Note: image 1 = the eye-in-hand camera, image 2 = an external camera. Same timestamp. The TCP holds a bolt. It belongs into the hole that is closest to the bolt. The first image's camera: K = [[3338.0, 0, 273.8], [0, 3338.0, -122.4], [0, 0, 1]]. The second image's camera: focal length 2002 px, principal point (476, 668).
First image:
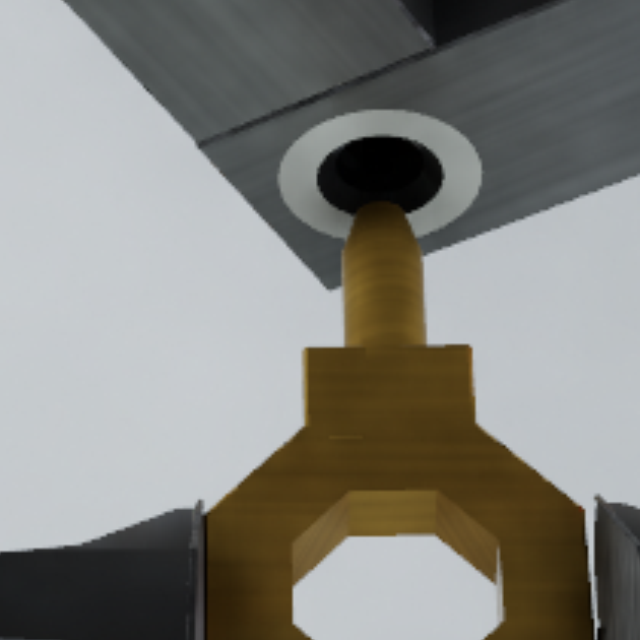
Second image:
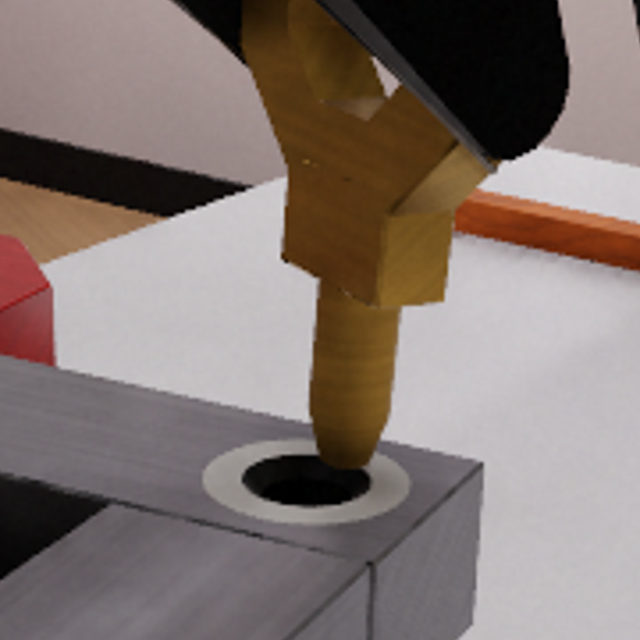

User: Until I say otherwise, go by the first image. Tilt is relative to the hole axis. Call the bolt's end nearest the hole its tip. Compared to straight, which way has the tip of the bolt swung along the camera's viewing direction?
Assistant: Toward the camera

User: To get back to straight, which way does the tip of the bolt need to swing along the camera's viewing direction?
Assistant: Away from the camera

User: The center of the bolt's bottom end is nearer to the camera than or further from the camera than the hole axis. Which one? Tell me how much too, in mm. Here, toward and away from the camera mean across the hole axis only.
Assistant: 3.3 mm further

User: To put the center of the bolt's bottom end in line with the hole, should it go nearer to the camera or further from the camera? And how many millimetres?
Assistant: 3.3 mm nearer

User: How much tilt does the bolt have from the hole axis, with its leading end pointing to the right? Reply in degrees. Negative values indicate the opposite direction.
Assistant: 1
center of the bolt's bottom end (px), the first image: (380, 213)
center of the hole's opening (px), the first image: (380, 177)
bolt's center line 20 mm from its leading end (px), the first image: (389, 445)
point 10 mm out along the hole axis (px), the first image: (385, 284)
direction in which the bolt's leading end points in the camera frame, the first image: [-0.01, -0.75, 0.67]
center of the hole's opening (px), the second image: (306, 480)
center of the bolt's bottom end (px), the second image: (344, 461)
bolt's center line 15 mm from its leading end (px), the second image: (363, 261)
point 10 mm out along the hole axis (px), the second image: (310, 348)
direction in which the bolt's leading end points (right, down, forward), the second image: [-0.12, 0.88, 0.45]
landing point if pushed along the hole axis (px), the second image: (343, 471)
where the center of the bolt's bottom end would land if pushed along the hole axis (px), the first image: (379, 205)
